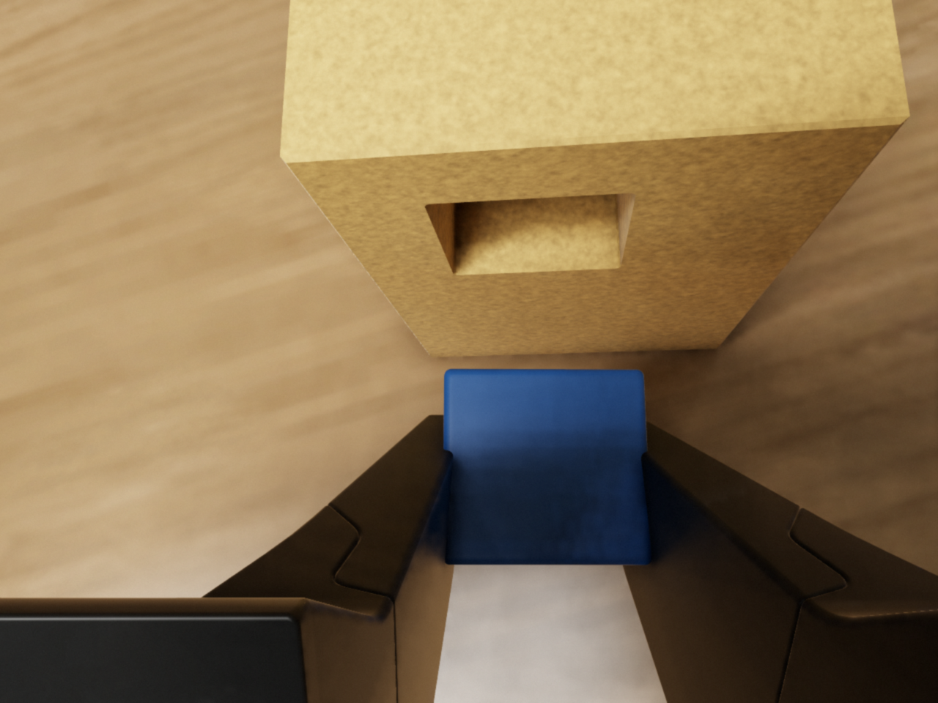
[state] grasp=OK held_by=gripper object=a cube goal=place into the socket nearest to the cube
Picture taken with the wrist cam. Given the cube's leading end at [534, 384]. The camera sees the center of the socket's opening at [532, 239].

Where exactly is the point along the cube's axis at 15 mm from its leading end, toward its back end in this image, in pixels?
[536, 490]

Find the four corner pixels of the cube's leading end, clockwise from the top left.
[443, 367], [645, 368], [606, 397], [447, 396]

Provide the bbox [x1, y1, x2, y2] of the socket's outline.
[423, 192, 636, 275]

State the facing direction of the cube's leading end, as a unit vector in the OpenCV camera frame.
[0.00, -0.98, 0.20]

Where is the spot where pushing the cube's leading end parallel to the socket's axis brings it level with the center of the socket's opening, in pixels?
[531, 255]

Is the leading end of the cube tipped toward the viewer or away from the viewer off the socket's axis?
toward

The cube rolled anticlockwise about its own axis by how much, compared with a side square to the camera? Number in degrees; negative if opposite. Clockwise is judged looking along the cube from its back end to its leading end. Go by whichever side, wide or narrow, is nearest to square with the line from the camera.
-6

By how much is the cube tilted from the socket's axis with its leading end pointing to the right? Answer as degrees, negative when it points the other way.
0

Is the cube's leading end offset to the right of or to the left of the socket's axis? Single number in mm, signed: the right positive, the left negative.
-0.2

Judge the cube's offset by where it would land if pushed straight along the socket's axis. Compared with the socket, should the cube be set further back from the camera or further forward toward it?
Further forward

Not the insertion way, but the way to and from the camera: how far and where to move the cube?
6.1 mm closer to the camera

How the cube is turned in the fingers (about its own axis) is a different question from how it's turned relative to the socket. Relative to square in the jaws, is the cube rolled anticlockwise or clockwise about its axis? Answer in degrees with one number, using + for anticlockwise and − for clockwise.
1

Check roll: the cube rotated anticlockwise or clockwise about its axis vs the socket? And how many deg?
8° clockwise
